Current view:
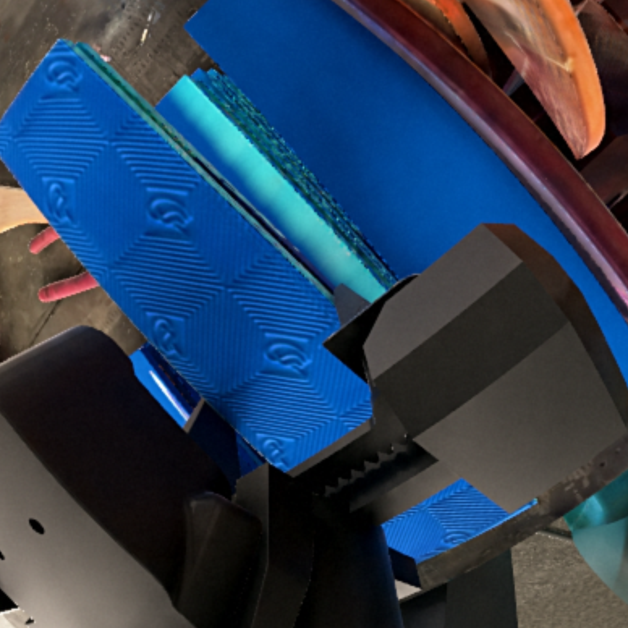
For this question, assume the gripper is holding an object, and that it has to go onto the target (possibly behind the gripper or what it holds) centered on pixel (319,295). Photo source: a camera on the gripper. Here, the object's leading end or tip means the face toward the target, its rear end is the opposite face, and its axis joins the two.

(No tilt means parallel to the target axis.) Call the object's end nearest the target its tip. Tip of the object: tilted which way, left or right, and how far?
10° to the left
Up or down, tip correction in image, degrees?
Down 9°
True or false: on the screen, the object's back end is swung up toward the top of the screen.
False
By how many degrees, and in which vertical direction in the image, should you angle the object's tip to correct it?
9° down
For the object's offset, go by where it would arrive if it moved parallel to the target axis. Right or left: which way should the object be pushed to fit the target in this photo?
It should be pushed to the right.
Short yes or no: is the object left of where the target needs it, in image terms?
Yes
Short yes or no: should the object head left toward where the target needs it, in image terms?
No
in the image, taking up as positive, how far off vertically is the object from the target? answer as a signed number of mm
-2 mm
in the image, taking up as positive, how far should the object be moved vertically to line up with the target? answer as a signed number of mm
+2 mm
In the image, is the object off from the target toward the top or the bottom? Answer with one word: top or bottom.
bottom
